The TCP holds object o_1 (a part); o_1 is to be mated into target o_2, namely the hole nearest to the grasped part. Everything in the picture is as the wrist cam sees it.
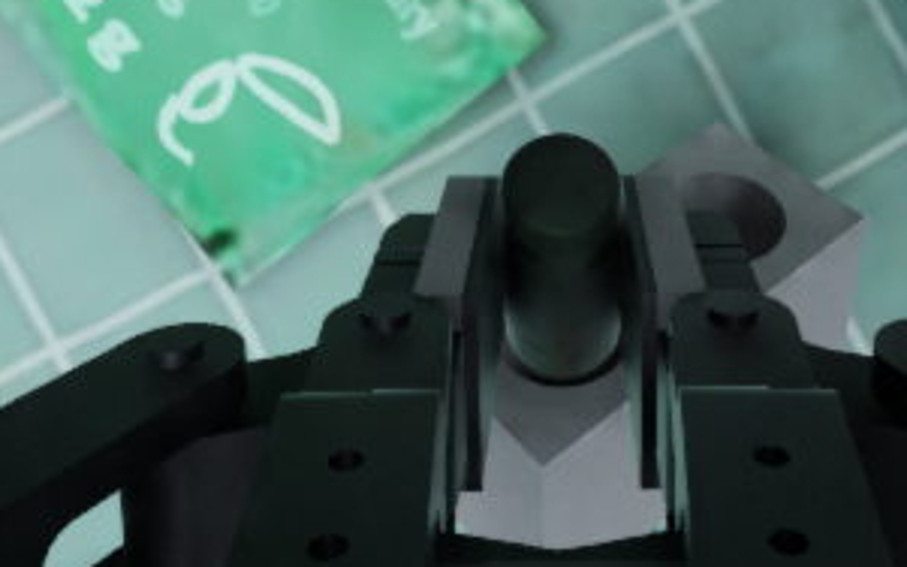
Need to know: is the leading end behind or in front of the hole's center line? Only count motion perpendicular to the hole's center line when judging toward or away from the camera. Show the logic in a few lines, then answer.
Leading end at (563, 322), hole at (562, 328)
Gap along the axis ≈ 13.2 mm
Pushed straight in, it lands at (563, 382)
Its miss has a component of 54.2 px toward the viewer
Scale that way ≈ 5.35 px/mm
Offset = 54.2 / 5.35 = 10.1 mm
Answer: In front

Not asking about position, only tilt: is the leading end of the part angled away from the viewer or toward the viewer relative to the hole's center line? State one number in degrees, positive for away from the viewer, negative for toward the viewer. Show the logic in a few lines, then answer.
Leading end at (563, 322)
30 mm back along its center line: (560, 228)
If it were straight, that would be at (561, 164)
The difference has a component of 54.3 px toward the viewer
At about 5.59 px/mm, that's 54.3 / 5.59 = 9.7 mm
Its tail end leans asin(9.7 / 30) = 19° that way, so its leading end points away from the viewer
Answer: 19

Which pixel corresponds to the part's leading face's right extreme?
(620, 321)

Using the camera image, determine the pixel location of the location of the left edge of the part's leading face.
(506, 323)

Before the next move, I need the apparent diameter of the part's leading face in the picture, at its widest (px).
114

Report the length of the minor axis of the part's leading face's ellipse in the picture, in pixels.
109

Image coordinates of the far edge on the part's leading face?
(562, 268)

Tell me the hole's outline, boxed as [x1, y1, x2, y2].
[491, 274, 633, 387]

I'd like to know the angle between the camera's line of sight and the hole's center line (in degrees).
40
